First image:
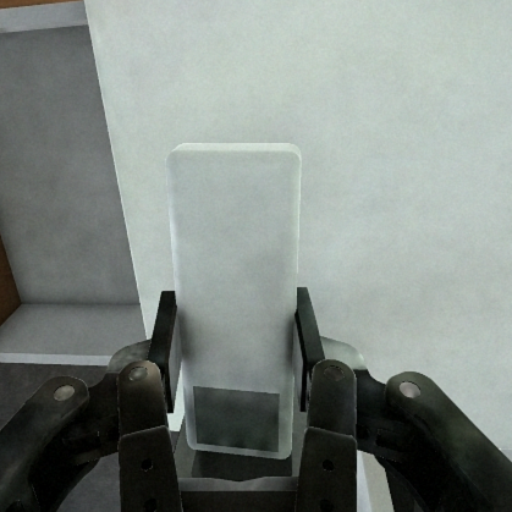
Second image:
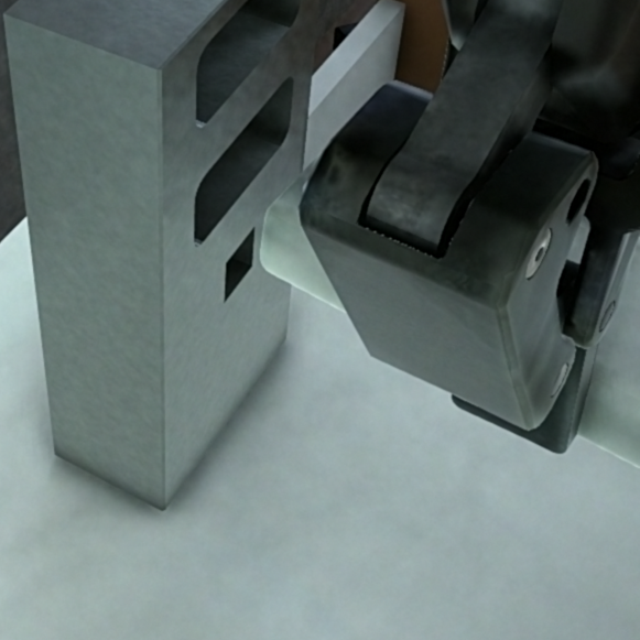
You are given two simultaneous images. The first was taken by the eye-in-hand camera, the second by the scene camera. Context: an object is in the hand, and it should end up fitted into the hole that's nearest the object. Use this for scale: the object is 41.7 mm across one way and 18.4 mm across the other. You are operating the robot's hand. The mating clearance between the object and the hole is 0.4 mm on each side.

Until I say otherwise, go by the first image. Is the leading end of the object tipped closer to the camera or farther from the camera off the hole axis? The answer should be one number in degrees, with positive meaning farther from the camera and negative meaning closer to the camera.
-1
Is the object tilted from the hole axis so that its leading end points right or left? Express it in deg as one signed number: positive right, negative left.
-5
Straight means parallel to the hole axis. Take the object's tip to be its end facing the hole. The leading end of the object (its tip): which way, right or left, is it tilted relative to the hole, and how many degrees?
Left, 5°
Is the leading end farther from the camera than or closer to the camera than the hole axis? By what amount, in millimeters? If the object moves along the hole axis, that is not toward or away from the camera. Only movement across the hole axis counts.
1.8 mm closer
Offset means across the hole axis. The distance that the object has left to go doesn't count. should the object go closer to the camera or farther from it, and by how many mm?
farther from the camera, 1.8 mm
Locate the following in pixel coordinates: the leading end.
[240, 440]
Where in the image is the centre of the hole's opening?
[242, 462]
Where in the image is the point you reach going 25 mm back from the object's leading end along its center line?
[239, 391]
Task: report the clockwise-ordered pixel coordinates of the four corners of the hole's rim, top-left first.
[198, 441], [292, 445], [292, 486], [189, 481]
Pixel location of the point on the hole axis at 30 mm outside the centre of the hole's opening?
[235, 409]
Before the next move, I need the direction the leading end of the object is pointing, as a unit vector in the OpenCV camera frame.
[0.03, 0.93, 0.36]
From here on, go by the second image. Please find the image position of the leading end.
[309, 181]
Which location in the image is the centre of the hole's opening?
[245, 159]
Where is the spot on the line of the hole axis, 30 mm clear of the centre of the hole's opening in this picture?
[377, 210]
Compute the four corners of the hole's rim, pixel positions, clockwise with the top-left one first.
[294, 68], [289, 135], [193, 254], [194, 186]
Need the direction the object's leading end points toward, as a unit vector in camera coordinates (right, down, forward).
[-0.79, -0.45, 0.42]
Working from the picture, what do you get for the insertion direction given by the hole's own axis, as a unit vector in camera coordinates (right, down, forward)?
[-0.83, -0.38, 0.41]
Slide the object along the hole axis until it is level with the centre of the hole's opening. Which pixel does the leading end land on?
[243, 156]
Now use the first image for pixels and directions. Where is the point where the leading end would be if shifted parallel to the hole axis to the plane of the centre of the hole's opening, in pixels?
[243, 466]
